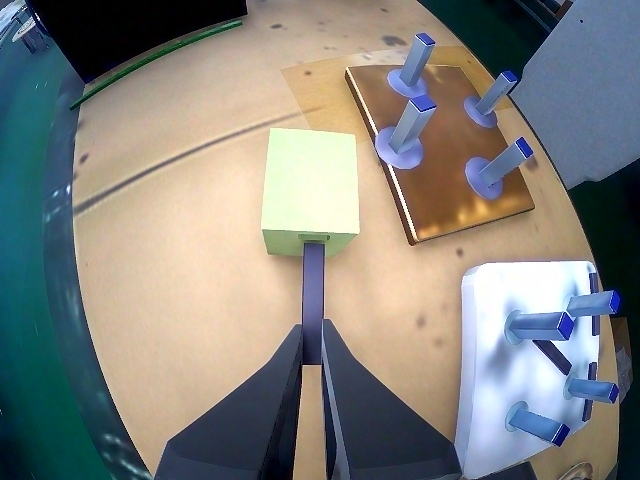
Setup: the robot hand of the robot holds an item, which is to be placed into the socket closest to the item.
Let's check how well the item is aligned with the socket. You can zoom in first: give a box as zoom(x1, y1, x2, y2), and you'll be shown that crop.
zoom(280, 210, 390, 320)
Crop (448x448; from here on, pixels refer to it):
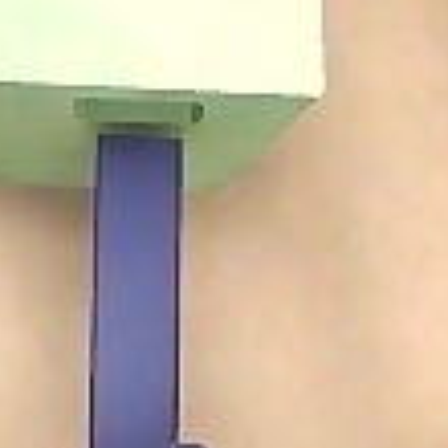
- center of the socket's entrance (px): (138, 111)
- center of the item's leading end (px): (140, 135)
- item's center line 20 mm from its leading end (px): (136, 322)
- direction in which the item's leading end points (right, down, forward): [0.02, -0.97, 0.25]
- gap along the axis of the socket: 0.12 cm
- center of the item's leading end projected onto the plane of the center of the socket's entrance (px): (140, 124)
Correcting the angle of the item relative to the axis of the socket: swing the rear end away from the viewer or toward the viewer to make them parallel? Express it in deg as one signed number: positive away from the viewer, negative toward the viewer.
+0.4
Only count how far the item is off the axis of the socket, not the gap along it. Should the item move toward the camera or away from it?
toward
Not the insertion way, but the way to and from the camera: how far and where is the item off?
5.4 mm too far from the camera
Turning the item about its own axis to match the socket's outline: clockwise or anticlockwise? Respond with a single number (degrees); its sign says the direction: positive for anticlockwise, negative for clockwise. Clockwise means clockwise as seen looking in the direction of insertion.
-0.4
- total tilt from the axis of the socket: 0.7°
